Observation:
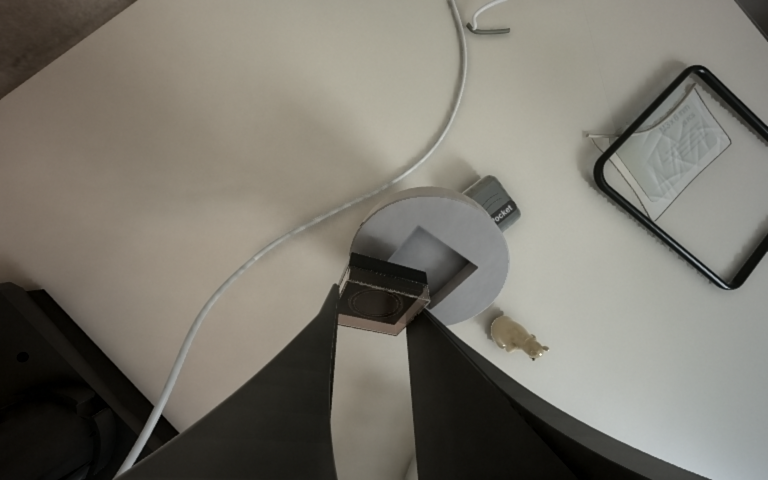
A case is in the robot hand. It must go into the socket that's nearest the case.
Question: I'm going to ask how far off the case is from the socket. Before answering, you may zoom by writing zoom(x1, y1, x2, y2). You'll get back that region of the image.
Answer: zoom(240, 90, 590, 440)
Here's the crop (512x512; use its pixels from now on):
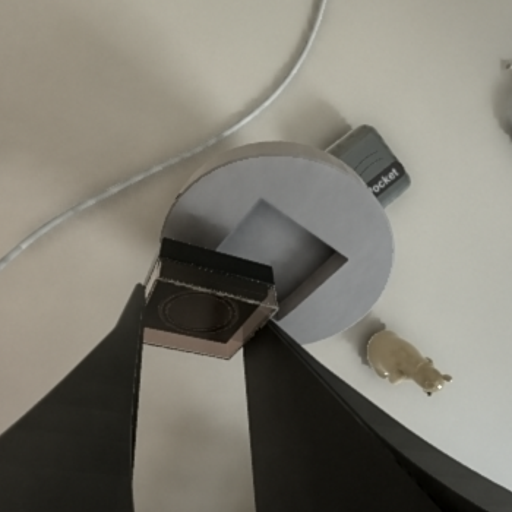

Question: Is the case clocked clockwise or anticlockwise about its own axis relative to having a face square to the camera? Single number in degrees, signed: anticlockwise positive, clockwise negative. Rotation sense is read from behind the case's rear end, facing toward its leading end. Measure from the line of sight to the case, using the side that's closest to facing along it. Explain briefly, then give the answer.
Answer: Across its leading end, its midline runs from x=147, y=271 to x=248, y=295
Square to the camera, that would run from x=146, y=281 to x=253, y=286
So it's rolled about 18° clockwise
=> -18

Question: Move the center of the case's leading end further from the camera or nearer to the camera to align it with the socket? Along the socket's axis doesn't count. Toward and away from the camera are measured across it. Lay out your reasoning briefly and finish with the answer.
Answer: Leading end at x=200, y=283, socket at x=270, y=266
Gap along the axis ≈ 11.2 mm
Pushed straight in, it lands at x=204, y=267
Its miss has a component of 9.7 px further from the camera
Scale that way ≈ 2.0 px/mm
Offset = 9.7 / 2.0 = 4.8 mm
=> nearer

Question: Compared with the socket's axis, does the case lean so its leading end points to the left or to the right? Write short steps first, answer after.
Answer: Leading end at x=200, y=283
10 mm back along its center line: x=199, y=306
If it were straight, that would be at x=195, y=301
The difference has a component of 3.6 px to the right
At about 2.74 px/mm, that's 3.6 / 2.74 = 1.3 mm
Its rear end leans asin(1.3 / 10) = 7° that way, so its leading end points to the left
=> left

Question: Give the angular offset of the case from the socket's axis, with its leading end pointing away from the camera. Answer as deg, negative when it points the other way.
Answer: -15

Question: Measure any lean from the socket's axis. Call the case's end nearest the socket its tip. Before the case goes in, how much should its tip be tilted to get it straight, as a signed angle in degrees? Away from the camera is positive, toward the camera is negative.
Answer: +15°

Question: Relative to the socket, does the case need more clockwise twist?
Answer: Yes.

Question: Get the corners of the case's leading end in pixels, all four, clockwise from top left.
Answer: x=162, y=234, x=273, y=265, x=228, y=320, x=136, y=300

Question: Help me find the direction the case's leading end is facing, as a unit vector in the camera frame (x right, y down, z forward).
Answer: [0.02, -0.68, 0.74]

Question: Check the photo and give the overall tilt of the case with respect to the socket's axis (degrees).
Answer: 17°
